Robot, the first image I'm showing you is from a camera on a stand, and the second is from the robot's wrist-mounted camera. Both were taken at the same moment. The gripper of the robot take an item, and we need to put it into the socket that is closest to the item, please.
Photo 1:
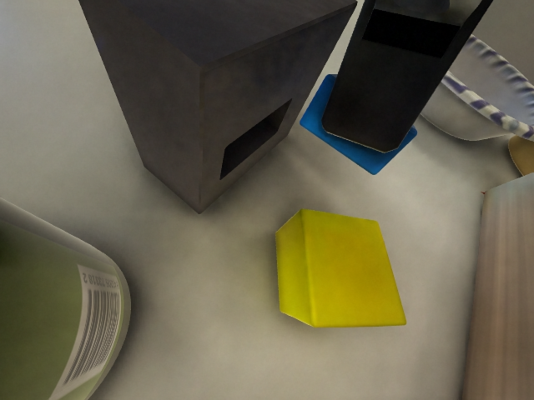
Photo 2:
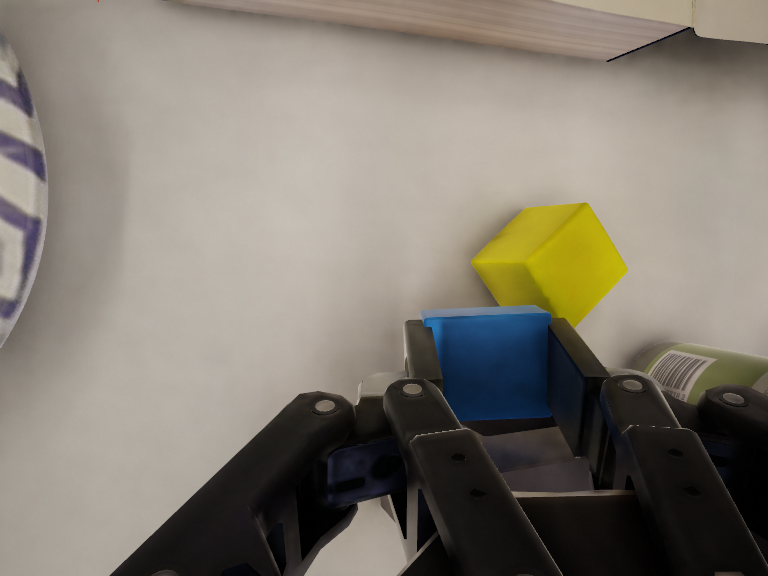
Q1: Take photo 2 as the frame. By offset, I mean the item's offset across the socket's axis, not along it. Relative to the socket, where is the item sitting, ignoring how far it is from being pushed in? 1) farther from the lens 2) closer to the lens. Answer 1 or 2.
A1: 2

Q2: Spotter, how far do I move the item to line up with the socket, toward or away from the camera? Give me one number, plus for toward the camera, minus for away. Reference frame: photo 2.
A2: -24.8 mm

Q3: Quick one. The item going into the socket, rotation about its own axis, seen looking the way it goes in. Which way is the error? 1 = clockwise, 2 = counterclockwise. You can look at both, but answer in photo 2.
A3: 1

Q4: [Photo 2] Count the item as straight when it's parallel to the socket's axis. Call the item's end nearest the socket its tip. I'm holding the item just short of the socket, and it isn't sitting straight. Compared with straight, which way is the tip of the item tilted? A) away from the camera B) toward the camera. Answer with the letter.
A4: A

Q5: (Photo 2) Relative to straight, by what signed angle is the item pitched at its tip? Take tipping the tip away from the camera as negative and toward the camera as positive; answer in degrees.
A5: -4°

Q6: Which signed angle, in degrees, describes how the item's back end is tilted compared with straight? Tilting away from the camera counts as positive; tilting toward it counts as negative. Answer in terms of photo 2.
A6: -4°

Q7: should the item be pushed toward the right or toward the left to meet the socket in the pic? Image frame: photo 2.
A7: toward the right

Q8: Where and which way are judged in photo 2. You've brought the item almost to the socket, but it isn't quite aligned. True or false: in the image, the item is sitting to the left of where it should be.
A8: True
